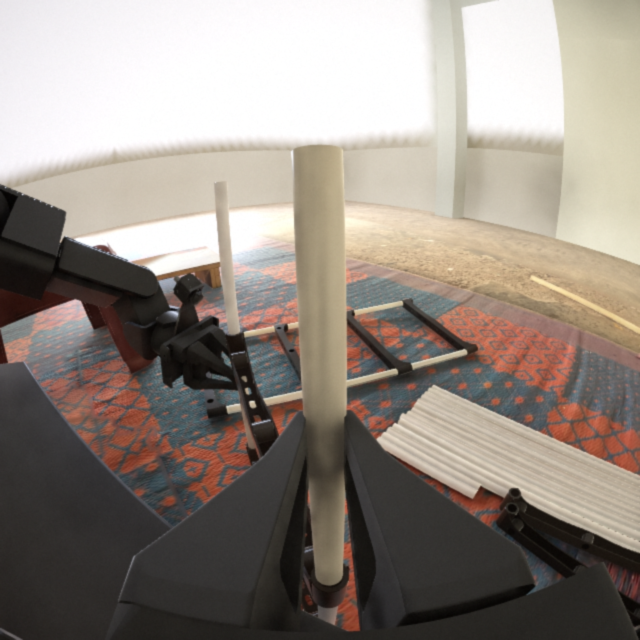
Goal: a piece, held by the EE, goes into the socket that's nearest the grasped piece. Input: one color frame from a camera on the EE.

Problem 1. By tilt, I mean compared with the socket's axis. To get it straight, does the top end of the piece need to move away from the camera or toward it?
Toward
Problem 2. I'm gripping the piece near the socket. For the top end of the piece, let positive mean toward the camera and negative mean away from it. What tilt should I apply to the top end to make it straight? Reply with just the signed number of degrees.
8.6
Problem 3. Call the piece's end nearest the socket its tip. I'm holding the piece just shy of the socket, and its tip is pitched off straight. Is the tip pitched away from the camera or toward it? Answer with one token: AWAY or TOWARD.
TOWARD
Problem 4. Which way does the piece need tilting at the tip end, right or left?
Left
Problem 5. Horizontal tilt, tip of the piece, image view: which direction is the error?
Right
